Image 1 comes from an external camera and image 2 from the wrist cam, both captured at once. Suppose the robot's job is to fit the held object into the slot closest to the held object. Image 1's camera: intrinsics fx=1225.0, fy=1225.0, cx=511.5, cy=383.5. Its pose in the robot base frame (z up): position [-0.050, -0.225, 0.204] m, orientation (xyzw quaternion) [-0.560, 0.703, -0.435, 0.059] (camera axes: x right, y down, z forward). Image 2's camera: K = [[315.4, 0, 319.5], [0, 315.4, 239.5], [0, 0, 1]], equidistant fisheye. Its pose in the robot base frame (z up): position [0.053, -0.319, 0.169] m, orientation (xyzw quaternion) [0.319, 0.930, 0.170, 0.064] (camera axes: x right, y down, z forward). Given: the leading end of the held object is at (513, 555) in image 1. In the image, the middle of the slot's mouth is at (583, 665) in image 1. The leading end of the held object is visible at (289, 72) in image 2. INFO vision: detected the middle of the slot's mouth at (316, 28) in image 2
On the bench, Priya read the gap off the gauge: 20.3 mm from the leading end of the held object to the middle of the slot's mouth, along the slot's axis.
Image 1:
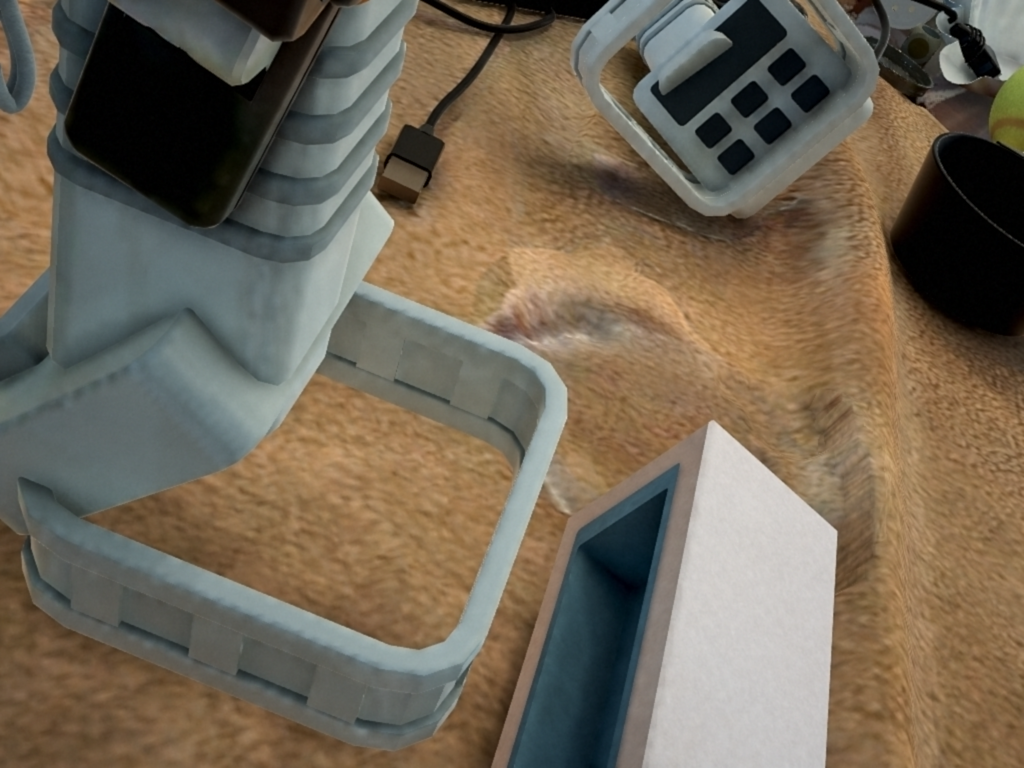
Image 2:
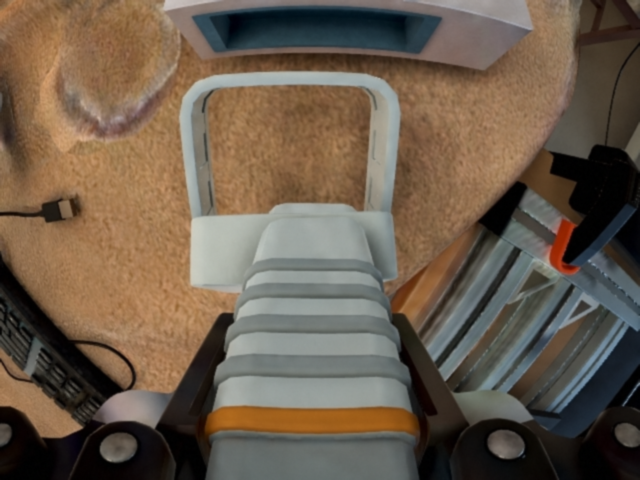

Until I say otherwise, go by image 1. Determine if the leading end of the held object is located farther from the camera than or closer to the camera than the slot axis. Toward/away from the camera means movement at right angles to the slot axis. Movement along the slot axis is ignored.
farther
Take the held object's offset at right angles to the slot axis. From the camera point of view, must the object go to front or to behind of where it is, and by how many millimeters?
To front, 6 mm
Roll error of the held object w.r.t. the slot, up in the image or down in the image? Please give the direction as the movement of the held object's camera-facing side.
down
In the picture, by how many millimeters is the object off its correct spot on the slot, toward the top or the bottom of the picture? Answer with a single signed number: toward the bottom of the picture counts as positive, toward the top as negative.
-7 mm
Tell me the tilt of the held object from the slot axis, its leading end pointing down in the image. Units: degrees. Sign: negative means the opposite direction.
-17
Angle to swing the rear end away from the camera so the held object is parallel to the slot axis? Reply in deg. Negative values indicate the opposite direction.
-18
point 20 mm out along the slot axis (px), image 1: (498, 596)
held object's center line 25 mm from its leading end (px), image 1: (380, 501)
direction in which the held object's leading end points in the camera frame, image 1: [0.93, 0.37, -0.02]
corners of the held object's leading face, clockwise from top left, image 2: (197, 76), (383, 75), (365, 75), (213, 77)
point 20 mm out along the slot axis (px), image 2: (315, 72)
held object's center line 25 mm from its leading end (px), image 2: (289, 138)
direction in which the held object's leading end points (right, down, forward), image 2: [0.02, -0.88, -0.48]
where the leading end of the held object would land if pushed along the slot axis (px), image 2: (292, 27)
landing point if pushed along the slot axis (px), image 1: (597, 623)
